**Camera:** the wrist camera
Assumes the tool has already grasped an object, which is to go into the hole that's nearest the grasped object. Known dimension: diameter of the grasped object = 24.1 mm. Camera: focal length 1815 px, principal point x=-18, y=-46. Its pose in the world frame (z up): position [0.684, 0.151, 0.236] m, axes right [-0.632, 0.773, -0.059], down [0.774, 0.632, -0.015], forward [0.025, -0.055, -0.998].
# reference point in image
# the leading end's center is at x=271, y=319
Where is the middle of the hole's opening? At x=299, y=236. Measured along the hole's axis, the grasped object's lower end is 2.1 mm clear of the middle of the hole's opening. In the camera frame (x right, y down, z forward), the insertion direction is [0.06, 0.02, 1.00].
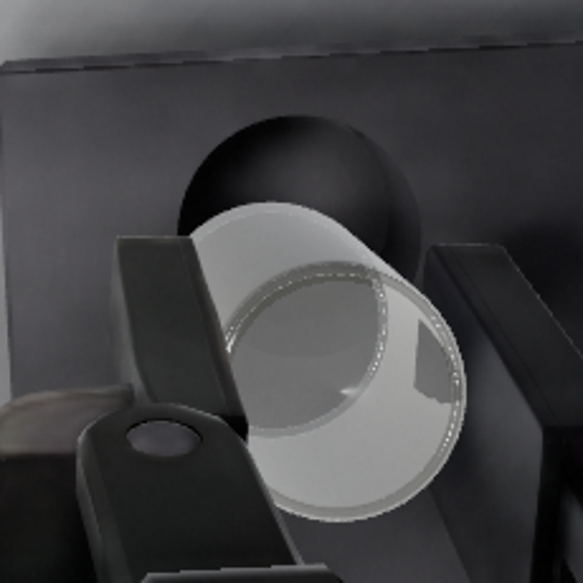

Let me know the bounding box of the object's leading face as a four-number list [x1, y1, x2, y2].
[154, 202, 387, 436]
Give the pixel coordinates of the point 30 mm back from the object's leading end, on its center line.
x=328, y=382
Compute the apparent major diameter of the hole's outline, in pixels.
245 px
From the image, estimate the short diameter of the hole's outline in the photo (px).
240 px
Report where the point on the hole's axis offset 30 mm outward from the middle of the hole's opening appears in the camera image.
x=338, y=284
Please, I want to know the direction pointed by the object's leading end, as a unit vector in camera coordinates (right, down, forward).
[0.00, 0.02, 1.00]
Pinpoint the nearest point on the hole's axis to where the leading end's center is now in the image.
x=301, y=239
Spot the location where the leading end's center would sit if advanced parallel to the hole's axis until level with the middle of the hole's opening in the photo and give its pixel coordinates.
x=269, y=316
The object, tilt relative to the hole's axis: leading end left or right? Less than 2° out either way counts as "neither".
left
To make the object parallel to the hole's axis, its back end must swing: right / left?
left
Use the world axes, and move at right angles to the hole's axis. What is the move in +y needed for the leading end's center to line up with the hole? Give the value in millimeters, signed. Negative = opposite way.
-2.8
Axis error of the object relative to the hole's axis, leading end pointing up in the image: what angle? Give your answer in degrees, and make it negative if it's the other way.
0
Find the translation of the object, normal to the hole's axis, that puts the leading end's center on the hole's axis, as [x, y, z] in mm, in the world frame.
[-8.4, -2.8, 0.0]
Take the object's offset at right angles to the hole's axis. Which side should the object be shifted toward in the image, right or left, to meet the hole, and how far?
Right, 3.1 mm
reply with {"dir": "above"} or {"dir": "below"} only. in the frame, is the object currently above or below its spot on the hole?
{"dir": "below"}
